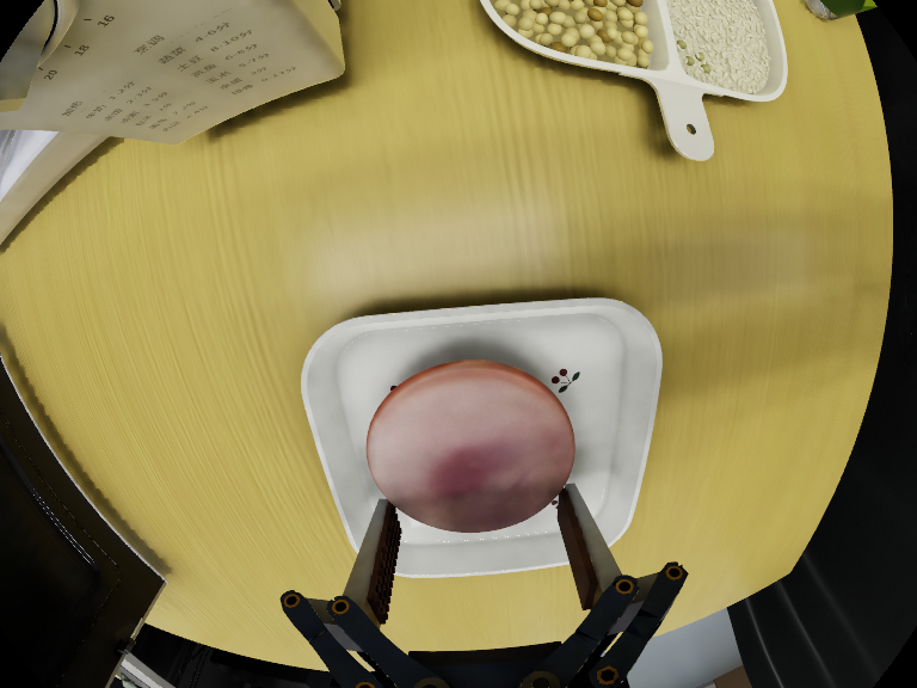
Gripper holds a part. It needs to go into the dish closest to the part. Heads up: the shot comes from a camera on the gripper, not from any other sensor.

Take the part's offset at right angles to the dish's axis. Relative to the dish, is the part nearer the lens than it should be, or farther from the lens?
Nearer
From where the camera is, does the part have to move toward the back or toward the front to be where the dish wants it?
back
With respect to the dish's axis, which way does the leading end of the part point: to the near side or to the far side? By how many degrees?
0 deg
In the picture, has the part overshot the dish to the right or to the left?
It has overshot to the left.
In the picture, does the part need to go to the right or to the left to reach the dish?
It needs to go to the right.
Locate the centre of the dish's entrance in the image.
(491, 475)
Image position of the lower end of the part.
(472, 457)
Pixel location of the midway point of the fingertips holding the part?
(477, 495)
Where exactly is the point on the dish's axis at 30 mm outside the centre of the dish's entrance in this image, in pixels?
(498, 523)
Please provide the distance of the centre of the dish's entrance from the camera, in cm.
16.7 cm
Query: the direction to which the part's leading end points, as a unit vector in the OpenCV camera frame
[0.00, -0.32, 0.95]
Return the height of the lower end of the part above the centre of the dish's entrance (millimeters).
5.3 mm
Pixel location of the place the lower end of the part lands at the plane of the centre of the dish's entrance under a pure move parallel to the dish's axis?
(471, 449)
